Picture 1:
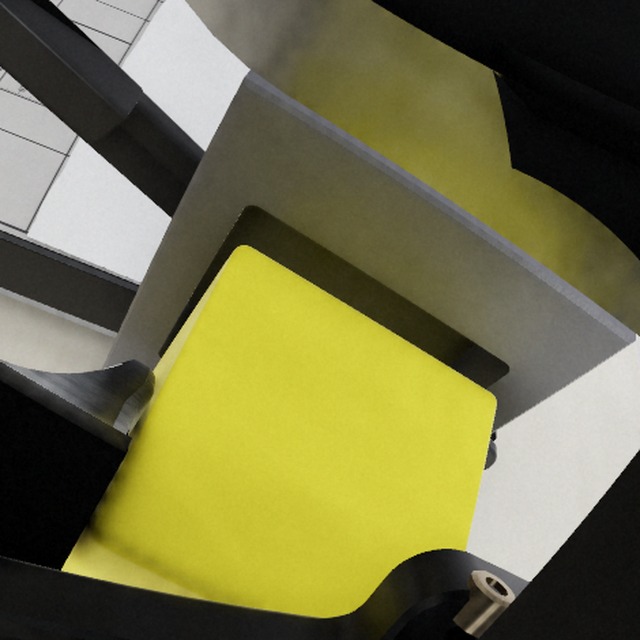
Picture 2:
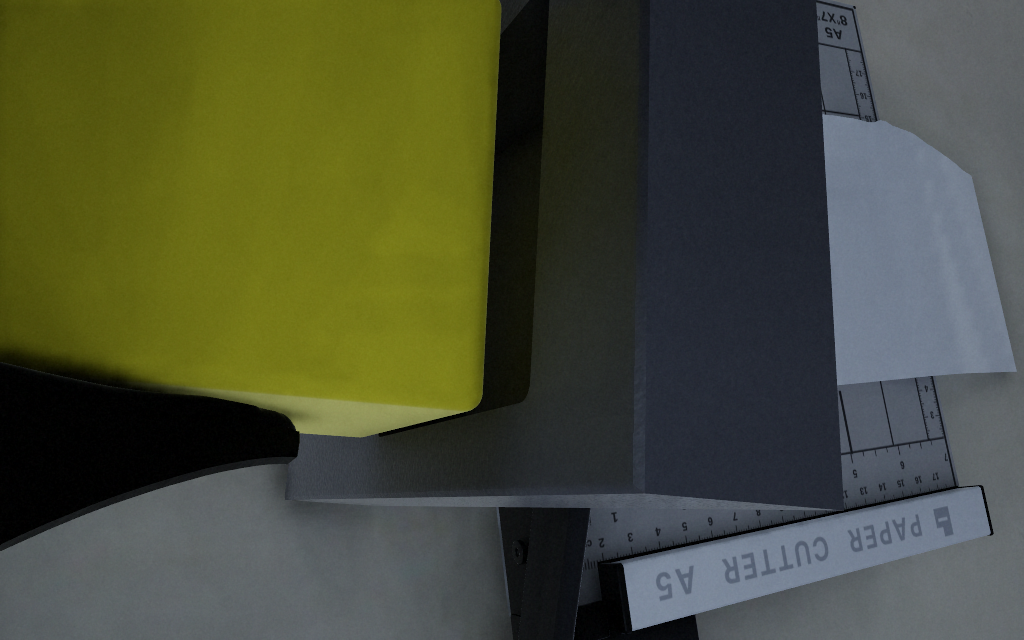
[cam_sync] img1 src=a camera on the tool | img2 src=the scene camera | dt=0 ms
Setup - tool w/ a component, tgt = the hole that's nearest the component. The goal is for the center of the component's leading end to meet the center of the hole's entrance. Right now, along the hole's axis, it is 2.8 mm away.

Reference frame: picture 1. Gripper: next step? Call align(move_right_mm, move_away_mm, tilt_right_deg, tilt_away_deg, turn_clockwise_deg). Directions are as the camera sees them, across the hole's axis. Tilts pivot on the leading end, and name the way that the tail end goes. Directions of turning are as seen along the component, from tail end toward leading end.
align(-0.3, -3.5, -1, -3, -1)

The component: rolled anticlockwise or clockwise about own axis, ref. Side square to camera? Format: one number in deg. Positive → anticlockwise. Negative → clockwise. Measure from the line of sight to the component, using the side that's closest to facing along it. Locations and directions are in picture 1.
-16
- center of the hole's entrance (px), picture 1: [315, 362]
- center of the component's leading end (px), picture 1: [309, 381]
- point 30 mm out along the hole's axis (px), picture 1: [269, 474]
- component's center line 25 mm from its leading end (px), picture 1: [272, 477]
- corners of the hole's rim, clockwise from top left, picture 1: [248, 200], [514, 368], [361, 472], [156, 355]
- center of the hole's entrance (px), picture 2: [450, 240]
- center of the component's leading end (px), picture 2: [427, 249]
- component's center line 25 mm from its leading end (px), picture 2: [276, 223]
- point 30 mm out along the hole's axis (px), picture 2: [268, 198]
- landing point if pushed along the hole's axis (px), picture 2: [442, 252]
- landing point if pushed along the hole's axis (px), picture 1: [313, 371]

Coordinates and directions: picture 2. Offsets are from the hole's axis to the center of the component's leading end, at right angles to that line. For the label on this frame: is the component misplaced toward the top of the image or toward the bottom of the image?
Bottom

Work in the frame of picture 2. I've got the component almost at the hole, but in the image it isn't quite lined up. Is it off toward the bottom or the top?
bottom

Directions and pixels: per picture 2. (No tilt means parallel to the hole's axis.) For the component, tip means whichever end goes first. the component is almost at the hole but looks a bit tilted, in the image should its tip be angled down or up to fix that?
its tip should be angled down.

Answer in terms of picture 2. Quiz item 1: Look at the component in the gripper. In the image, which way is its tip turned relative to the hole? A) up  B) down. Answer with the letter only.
A
